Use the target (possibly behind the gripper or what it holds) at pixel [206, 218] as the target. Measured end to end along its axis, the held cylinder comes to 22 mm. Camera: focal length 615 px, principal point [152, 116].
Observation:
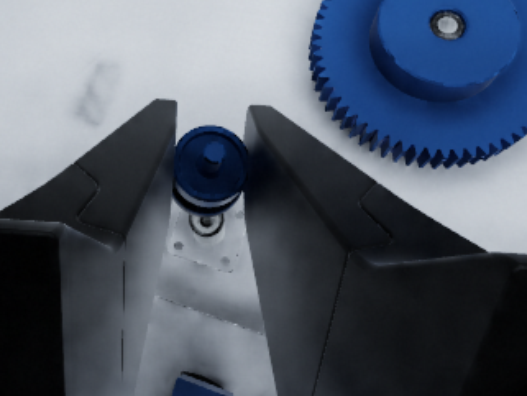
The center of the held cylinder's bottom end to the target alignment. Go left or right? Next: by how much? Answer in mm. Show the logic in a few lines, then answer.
Bottom at [204, 179], target at [206, 218]
Gap along the axis ≈ 29.7 mm
Pushed straight on, it lands at [210, 211]
Its miss has a component of 4.3 px right
Scale that way ≈ 4.26 px/mm
Offset = 4.3 / 4.26 = 1.0 mm
Answer: Left, 1.0 mm
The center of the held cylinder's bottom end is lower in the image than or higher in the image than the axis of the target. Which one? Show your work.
Bottom at [204, 179], target at [206, 218]
Gap along the axis ≈ 29.7 mm
Pushed straight on, it lands at [210, 211]
Its miss has a component of 6.9 px up in the image
Scale that way ≈ 4.22 px/mm
Offset = 6.9 / 4.22 = 1.6 mm
Answer: Higher
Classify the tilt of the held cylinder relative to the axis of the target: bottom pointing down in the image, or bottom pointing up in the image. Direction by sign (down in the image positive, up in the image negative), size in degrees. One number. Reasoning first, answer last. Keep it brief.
Bottom at [204, 179]
20 mm back along its center line: [213, 155]
If it were straight, that would be at [199, 148]
The difference has a component of 7.0 px down in the image
At about 5.97 px/mm, that's 7.0 / 5.97 = 1.2 mm
Its back end leans asin(1.2 / 20) = 3° that way, so its bottom points up in the image
Answer: -3
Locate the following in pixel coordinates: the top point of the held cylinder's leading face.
[203, 143]
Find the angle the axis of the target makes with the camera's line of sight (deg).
11 degrees
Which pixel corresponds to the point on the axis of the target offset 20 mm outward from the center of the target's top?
[202, 199]
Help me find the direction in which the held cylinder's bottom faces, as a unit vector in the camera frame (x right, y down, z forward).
[0.01, 0.29, 0.96]
